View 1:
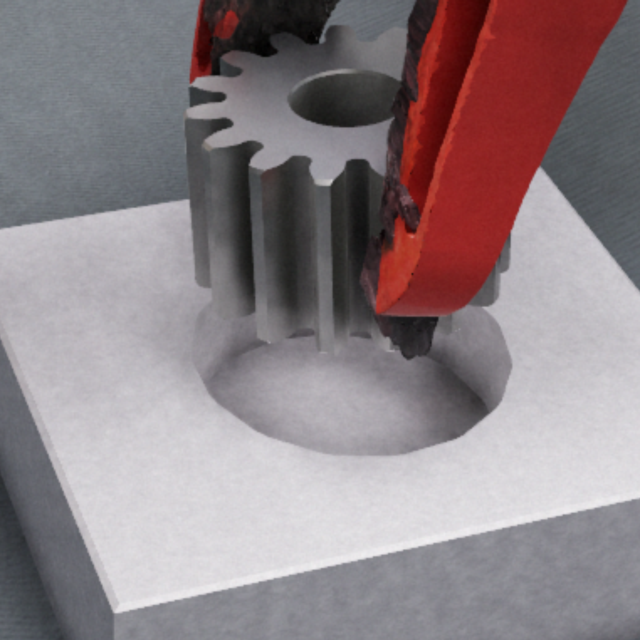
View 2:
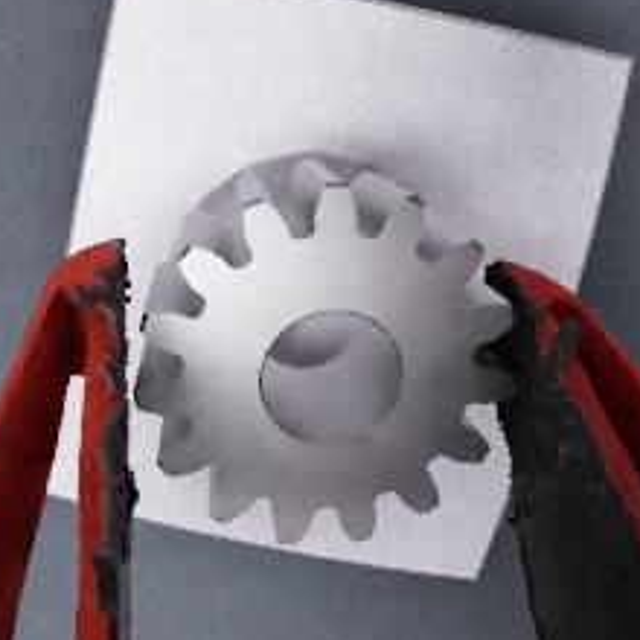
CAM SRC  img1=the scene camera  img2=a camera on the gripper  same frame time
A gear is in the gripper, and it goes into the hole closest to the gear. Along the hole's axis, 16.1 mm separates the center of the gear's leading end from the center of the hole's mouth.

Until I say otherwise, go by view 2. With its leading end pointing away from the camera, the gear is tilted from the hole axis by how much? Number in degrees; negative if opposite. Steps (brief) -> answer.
Leading end at [305, 315]
20 mm back along its center line: [325, 362]
If it were straight, that would be at [306, 370]
The difference has a component of 6.2 px towards the camera
At about 8.13 px/mm, that's 6.2 / 8.13 = 0.8 mm
Its back end leans asin(0.8 / 20) = 2° that way, so its leading end points away from the camera
=> 2
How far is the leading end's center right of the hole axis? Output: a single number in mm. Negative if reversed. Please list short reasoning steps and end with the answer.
Leading end at [305, 315], hole at [310, 296]
Gap along the axis ≈ 16.1 mm
Pushed straight in, it lands at [304, 282]
Its miss has a component of 5.7 px left
Scale that way ≈ 6.5 px/mm
Offset = 5.7 / 6.5 = 0.9 mm
=> -0.9
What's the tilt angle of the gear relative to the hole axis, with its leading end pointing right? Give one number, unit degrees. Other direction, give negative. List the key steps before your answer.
Leading end at [305, 315]
20 mm back along its center line: [325, 362]
If it were straight, that would be at [306, 370]
The difference has a component of 19.2 px right
At about 8.86 px/mm, that's 19.2 / 8.86 = 2.2 mm
Its back end leans asin(2.2 / 20) = 6° that way, so its leading end points left
=> -6
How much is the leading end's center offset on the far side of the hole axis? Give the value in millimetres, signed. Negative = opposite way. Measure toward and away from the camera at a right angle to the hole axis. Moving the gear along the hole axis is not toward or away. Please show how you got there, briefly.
View 2: leading end at [305, 315], hole at [310, 296]
View 1: leading end at [351, 266], hole at [351, 349]
Let g be the gap along the axis, d the offset away from view 2's camera, and s the offset to the right in view 2
s ≈ -0.9 mm
In view 2 it looks 2.5 mm out along the axis: 0.29 g + 0.96 d + 0.01 s = 2.5
In view 1 it looks 11.3 mm out along the axis: 0.78 g + 0.4 d + 0.48 s = 11.3
Solving: g = 16.2 mm, d = -2.3 mm
=> -2.3
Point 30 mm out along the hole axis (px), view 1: [369, 172]
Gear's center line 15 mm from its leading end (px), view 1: [349, 169]
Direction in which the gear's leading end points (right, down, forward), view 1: [0.03, 0.80, 0.60]
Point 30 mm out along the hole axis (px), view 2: [313, 368]
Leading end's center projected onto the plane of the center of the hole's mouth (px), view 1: [342, 358]
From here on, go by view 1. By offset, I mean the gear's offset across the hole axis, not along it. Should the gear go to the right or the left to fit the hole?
It should go to the right.
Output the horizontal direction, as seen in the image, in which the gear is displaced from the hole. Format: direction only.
left
